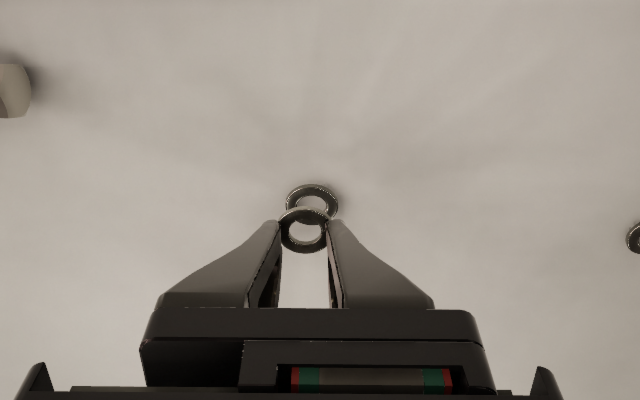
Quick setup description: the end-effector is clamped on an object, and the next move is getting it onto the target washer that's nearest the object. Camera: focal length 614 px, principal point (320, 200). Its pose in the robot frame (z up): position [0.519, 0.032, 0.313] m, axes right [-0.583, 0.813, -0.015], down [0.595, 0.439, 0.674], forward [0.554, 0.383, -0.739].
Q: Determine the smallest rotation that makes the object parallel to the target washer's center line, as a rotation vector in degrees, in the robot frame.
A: [-3, 5, 0]
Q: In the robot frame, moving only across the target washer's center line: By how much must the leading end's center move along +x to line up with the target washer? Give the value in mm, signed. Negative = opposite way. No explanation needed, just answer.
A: +6.0
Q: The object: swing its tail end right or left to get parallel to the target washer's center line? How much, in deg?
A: 0°
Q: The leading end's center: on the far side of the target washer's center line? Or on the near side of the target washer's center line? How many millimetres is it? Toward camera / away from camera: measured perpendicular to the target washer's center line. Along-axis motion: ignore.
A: near side, 8.5 mm
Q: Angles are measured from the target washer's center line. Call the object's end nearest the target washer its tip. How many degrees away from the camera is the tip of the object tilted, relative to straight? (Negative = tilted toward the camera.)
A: 6°
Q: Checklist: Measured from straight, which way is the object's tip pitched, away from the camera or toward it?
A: The tip is pitched 6° away from the camera.
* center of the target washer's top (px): (311, 207)
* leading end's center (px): (305, 228)
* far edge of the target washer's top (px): (310, 226)
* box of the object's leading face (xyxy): [276, 205, 334, 250]
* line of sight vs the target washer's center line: 43°
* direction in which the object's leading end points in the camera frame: [0.00, -0.60, 0.80]
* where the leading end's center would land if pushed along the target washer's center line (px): (307, 189)
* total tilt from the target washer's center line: 6°
